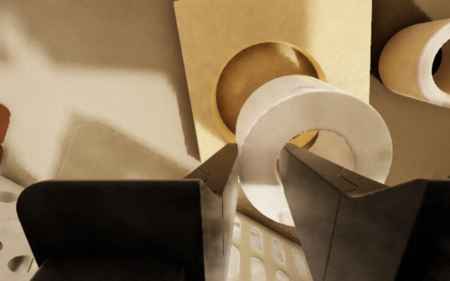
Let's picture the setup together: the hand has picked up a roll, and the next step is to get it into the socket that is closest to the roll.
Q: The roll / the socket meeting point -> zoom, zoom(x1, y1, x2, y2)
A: zoom(160, 0, 410, 250)
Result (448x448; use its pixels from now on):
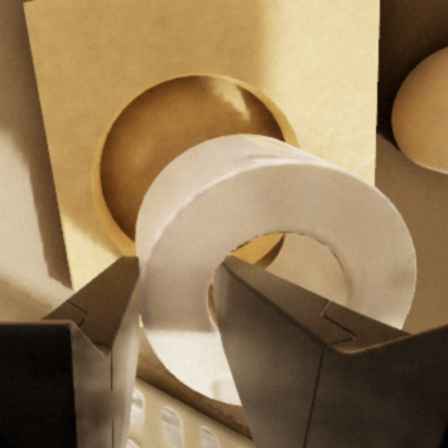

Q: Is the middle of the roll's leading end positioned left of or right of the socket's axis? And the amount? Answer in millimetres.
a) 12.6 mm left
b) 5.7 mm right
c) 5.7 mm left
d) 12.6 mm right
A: d

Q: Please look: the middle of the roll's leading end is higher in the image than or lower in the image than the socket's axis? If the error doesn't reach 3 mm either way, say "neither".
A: Lower

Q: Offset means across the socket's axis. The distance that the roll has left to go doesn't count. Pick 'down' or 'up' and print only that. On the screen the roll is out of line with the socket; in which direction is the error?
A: down
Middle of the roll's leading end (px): (235, 235)
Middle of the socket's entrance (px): (194, 184)
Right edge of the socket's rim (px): (302, 186)
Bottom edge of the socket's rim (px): (189, 281)
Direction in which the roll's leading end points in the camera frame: [0.02, -0.36, 0.93]
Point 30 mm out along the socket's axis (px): (199, 205)
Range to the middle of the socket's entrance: 15.0 cm

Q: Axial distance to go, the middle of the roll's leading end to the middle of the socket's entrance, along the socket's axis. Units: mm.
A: Can't tell exactly from nearly end-on: about 0 to 16 mm. A look from the side would help.
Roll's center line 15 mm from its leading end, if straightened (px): (242, 251)
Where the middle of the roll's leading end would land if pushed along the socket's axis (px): (232, 229)
